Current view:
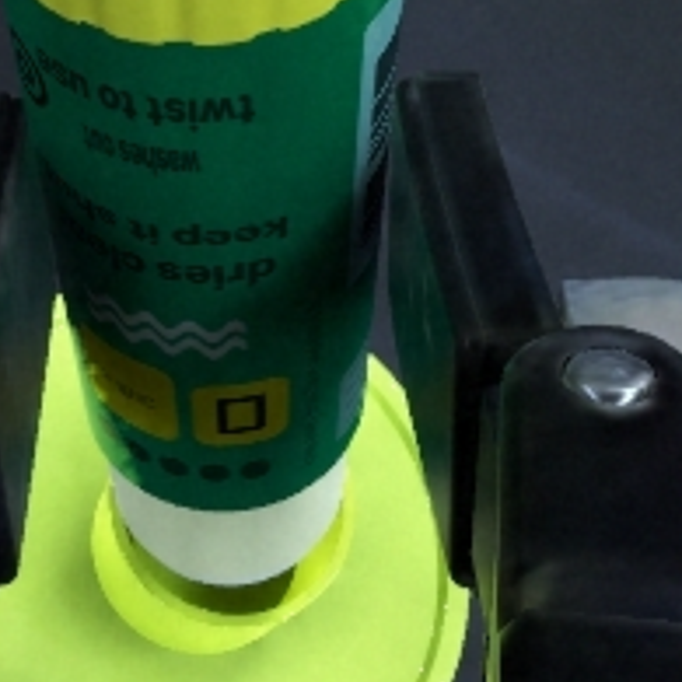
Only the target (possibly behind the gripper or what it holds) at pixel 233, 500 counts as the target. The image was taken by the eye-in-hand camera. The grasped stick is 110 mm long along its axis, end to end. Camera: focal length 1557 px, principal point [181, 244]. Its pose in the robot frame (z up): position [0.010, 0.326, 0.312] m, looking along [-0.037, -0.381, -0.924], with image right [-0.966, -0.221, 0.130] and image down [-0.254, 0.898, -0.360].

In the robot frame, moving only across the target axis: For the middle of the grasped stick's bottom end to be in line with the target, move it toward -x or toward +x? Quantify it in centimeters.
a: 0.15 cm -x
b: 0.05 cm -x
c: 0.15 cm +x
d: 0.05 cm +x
a

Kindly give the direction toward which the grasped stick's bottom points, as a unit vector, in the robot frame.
[-0.22, 0.20, -0.95]

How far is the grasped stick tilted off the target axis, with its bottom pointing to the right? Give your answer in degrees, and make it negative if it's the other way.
+10

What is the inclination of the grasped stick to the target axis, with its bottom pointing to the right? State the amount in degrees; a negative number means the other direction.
+10

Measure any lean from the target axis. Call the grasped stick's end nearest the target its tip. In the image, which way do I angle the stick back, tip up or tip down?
Tip up

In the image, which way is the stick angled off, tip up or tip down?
Tip down

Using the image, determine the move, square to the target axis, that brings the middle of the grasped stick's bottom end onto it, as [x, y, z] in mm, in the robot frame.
[-1.5, -0.4, 0.0]

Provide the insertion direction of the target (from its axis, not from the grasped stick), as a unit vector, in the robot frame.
[0.00, 0.00, -1.00]

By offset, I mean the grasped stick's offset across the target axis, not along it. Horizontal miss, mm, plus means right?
-1.5 mm

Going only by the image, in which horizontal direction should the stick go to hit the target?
Rightward

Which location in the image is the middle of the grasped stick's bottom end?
[229, 490]

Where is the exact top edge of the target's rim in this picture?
[232, 391]

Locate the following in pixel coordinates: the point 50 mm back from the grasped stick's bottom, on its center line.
[216, 247]

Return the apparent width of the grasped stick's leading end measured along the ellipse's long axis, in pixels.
208 px

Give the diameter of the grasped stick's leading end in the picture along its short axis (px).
188 px

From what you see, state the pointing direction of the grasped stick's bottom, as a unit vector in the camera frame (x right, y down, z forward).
[0.05, 0.58, 0.81]

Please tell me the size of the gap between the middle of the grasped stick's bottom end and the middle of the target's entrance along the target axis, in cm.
0.63 cm

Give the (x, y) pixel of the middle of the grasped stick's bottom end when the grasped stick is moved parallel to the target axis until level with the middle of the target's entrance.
[221, 501]
